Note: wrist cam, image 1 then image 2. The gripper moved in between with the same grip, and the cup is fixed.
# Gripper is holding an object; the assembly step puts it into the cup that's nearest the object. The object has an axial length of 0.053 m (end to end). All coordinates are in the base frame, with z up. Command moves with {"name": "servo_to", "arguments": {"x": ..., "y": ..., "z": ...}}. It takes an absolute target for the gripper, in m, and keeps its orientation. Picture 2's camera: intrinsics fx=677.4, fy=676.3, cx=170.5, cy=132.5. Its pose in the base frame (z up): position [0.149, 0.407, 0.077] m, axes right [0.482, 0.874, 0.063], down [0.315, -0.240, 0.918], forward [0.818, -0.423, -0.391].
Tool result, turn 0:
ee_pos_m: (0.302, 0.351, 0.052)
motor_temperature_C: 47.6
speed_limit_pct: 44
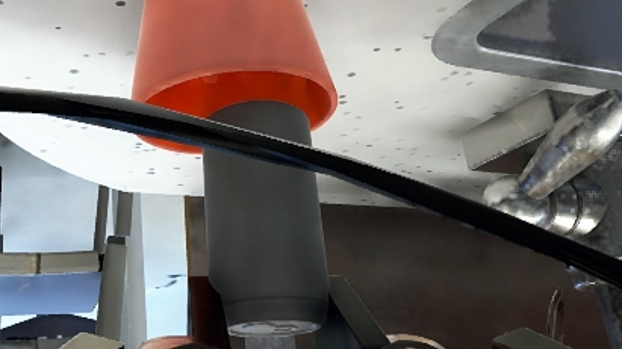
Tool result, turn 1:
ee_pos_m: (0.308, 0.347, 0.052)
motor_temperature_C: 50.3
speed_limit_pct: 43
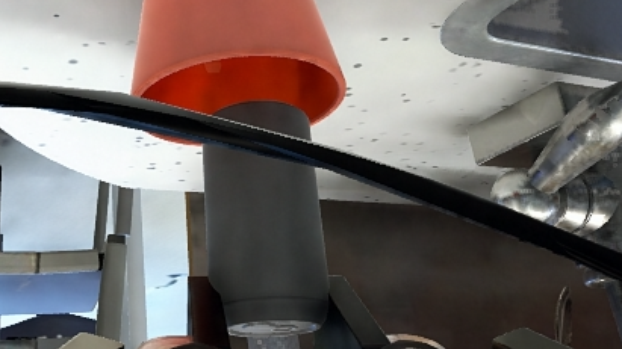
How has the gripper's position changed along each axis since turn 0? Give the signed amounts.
(0.006, -0.004, 0.000)

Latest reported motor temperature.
50.3 C

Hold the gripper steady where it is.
{"name": "servo_to", "arguments": {"x": 0.308, "y": 0.347, "z": 0.052}}
